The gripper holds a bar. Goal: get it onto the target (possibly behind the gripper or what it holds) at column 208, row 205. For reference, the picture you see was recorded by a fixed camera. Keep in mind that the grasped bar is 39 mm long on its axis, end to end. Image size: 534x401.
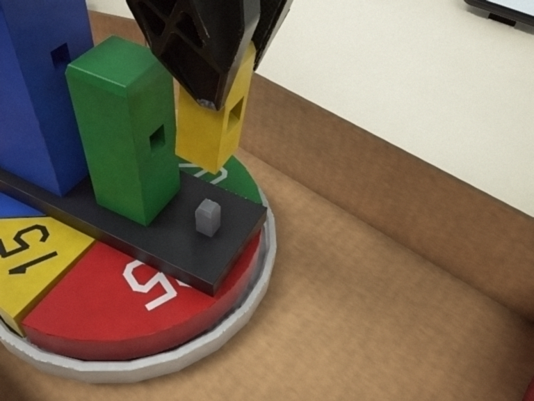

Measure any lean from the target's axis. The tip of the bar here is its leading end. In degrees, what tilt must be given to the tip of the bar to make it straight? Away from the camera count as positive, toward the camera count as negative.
-4°
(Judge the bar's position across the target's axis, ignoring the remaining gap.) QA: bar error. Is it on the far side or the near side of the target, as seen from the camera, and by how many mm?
Near side, 0.8 mm
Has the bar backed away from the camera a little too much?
No
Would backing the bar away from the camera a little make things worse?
No
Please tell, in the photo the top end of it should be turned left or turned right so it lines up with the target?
left
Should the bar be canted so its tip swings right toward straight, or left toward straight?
Right
